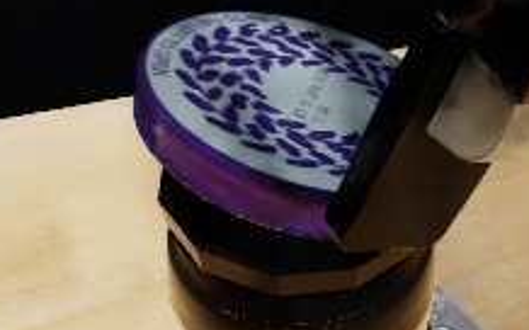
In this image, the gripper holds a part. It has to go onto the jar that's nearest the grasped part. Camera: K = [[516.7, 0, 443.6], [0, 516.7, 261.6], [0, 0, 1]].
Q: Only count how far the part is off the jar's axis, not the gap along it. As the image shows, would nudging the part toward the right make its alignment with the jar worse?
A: Yes
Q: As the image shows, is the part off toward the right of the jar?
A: Yes
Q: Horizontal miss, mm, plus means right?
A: 2.8 mm
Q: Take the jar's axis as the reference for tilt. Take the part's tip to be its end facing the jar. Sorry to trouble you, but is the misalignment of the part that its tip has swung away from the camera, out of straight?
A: No
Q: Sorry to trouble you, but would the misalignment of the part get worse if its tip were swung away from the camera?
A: No
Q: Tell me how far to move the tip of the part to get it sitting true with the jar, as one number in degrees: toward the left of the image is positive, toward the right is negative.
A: -13°
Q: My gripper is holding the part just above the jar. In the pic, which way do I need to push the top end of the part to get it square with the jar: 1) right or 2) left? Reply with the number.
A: 2
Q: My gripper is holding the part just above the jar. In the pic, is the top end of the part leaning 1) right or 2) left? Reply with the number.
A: 1
